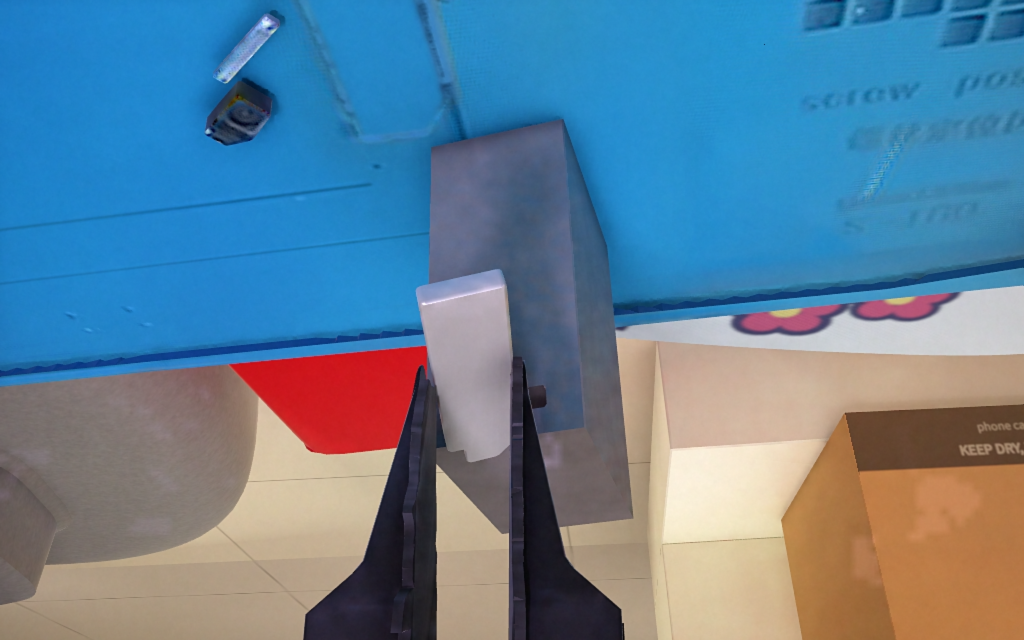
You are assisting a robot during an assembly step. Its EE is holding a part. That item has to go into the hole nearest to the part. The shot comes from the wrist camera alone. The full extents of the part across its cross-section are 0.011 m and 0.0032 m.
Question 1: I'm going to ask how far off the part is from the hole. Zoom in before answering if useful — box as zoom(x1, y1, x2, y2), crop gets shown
zoom(300, 240, 630, 570)
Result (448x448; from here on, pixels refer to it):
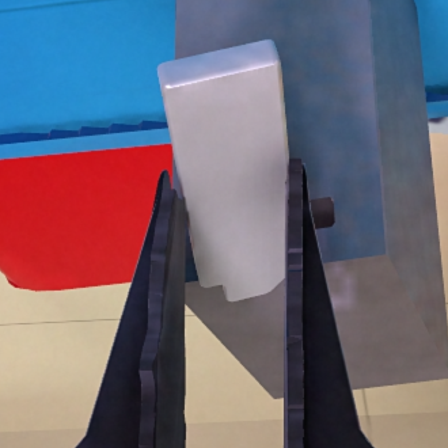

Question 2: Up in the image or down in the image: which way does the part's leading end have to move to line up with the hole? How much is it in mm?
9.9 mm up

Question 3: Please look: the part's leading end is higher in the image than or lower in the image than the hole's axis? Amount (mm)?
9.9 mm lower

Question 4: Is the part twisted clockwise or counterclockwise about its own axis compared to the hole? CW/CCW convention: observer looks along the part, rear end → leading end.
counterclockwise

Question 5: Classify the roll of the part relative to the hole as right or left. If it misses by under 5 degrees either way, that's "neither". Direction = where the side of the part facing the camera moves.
right

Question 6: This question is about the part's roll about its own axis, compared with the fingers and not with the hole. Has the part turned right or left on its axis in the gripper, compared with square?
right

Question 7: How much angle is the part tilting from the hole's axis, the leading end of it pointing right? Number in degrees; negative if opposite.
-12

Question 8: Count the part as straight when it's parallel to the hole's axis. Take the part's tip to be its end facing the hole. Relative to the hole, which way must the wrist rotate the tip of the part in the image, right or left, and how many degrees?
Right, 12 degrees

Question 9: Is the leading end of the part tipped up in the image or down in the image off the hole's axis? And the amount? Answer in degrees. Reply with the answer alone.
10 degrees down

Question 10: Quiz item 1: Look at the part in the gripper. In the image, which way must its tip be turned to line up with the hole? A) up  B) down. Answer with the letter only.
A

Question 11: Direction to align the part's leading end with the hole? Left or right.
right

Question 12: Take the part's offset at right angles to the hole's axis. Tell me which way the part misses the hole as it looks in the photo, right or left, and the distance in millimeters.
Left, 3.0 millimeters

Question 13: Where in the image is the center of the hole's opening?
[286, 218]

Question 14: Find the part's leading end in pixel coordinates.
[251, 286]

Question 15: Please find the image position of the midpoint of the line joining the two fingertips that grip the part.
[234, 148]

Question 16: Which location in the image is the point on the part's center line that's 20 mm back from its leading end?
[236, 180]

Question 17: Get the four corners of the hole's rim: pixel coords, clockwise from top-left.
[238, 210], [333, 196], [335, 226], [239, 240]

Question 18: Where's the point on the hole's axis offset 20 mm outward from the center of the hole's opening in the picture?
[234, 139]

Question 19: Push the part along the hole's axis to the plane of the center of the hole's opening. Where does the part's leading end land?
[261, 299]
